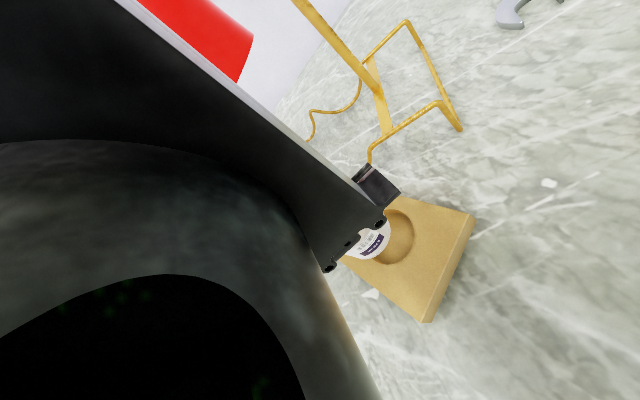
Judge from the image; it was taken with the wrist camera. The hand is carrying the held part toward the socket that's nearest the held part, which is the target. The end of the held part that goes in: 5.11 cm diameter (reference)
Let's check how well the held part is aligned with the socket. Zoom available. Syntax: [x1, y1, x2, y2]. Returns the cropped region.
[310, 170, 440, 300]
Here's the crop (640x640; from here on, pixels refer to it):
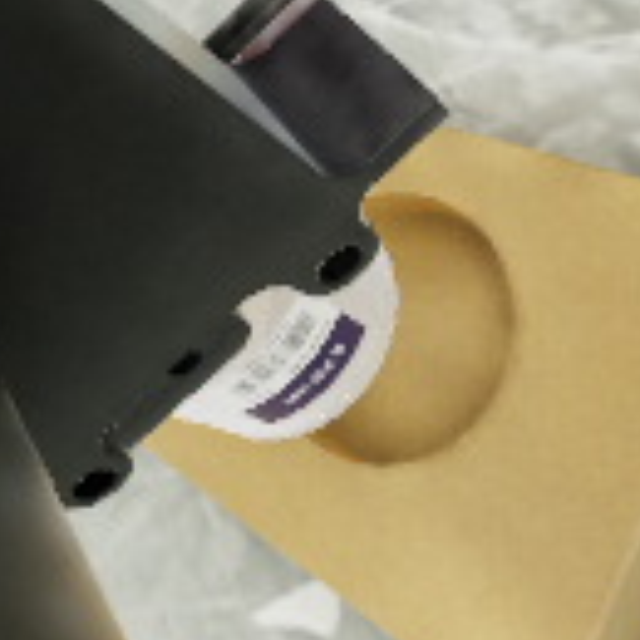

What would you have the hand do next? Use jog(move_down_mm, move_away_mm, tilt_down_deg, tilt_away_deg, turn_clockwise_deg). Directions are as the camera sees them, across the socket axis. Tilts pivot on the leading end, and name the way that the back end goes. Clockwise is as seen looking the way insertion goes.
jog(-5.8, -13.1, 8, -1, 0)
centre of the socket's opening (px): (378, 323)
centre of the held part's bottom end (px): (283, 318)
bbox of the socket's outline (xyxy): [265, 192, 514, 466]
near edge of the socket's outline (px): (506, 372)
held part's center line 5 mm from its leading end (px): (268, 308)
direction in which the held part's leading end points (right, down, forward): [0.68, 0.45, 0.58]
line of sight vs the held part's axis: 39.1 degrees
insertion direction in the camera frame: [0.73, 0.32, 0.60]
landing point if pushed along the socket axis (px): (314, 330)
